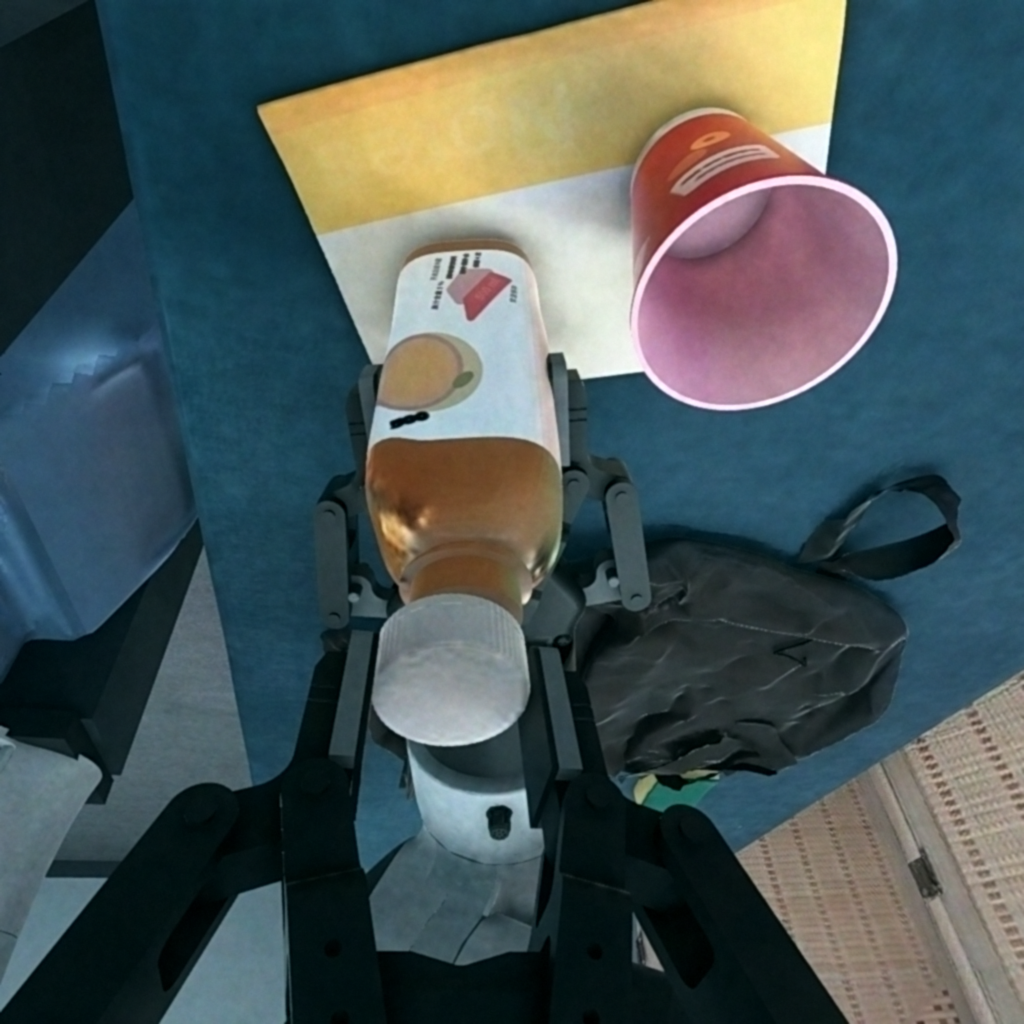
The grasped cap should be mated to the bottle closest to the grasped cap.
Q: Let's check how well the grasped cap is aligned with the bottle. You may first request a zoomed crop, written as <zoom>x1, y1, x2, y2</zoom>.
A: <zoom>330, 480, 570, 720</zoom>
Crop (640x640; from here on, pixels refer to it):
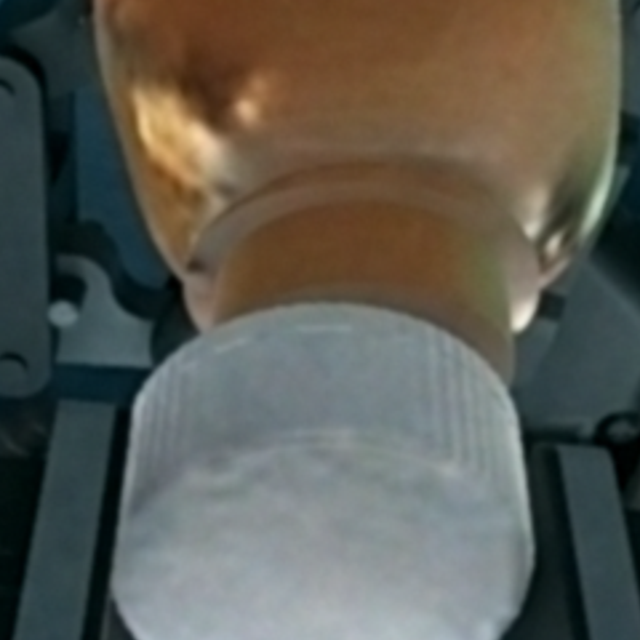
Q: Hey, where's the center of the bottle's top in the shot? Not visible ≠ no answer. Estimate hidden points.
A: (360, 373)
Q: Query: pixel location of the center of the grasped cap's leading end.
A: (324, 447)
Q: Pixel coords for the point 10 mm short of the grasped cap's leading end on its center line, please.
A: (323, 526)
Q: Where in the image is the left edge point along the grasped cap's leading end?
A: (125, 449)
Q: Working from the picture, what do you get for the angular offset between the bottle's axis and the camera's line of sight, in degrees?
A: 57.0
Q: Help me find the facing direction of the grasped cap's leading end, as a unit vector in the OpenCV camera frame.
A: [-0.07, -0.57, 0.82]
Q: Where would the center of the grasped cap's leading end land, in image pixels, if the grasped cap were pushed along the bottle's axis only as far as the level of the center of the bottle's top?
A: (326, 361)
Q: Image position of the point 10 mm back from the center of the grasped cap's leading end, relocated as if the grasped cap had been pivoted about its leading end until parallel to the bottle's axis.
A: (321, 539)
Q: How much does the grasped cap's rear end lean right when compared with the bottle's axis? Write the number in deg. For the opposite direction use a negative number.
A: 1.1
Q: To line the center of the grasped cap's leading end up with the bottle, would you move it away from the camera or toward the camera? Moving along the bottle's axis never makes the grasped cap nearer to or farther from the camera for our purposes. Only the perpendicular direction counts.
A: Away
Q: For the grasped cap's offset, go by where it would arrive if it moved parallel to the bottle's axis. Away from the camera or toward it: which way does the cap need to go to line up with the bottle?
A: away
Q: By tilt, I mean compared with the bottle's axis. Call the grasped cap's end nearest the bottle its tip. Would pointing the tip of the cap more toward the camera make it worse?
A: No
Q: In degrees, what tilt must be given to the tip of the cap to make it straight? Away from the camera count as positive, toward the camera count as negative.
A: -12.8°
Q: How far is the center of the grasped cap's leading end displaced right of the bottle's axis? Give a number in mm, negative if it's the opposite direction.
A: -3
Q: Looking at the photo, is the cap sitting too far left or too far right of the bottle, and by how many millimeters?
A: Too far left, 3 mm
